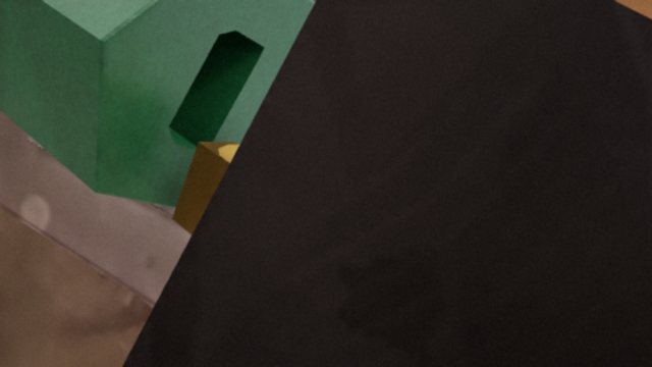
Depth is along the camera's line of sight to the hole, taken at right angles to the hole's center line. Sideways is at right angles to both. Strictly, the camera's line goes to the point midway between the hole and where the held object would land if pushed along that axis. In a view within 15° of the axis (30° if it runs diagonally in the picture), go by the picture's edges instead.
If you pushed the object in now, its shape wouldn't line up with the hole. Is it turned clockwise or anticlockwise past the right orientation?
It's turned anticlockwise past it.
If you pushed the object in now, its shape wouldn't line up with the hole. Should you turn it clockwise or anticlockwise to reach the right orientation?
Turn it clockwise.
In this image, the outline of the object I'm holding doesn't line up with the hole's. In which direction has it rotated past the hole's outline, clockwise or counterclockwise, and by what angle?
Counterclockwise, 14°.
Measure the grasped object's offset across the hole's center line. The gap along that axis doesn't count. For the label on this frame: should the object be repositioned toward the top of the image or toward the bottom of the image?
Top
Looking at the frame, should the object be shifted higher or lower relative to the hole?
Higher
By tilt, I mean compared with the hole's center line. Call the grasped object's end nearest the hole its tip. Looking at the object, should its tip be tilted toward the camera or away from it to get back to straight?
toward
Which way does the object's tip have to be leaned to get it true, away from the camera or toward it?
Toward
